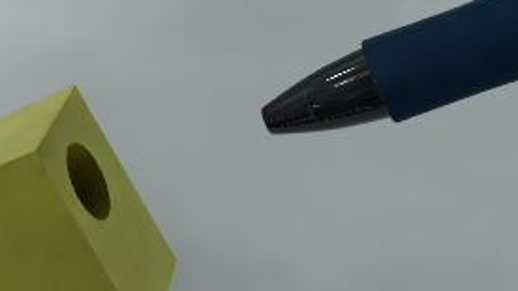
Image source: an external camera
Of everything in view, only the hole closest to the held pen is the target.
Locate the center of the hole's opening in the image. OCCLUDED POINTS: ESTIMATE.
(88, 181)
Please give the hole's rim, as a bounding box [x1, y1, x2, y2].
[66, 142, 110, 220]
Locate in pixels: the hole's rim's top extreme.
(72, 142)
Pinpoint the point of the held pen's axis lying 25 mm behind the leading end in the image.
(450, 56)
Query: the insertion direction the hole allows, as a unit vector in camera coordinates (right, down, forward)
[-0.82, 0.42, 0.40]
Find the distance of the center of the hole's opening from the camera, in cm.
18.4 cm
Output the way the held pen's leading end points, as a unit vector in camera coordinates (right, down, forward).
[-0.87, 0.37, 0.33]
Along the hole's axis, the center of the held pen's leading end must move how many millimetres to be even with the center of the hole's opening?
29.8 mm
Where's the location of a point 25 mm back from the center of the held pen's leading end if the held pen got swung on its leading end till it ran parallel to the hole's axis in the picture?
(445, 48)
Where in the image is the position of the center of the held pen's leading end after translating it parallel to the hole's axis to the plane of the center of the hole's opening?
(78, 198)
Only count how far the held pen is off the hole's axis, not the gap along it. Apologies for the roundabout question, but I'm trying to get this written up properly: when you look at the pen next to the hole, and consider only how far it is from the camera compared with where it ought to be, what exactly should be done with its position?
Move it farther from the camera
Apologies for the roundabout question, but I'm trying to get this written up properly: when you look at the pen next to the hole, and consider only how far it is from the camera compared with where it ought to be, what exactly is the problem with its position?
It's too close to the camera
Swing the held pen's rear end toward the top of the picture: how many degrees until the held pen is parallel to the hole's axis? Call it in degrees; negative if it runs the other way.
2.8
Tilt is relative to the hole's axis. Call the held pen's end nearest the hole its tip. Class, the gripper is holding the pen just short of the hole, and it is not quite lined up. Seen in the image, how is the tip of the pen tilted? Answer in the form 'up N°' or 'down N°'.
up 2.8°
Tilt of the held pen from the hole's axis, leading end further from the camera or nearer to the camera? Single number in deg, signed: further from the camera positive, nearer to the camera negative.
-4.7
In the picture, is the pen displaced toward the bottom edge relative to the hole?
Yes
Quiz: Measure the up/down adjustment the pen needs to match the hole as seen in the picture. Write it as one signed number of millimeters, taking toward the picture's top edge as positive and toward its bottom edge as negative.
+1.8 mm
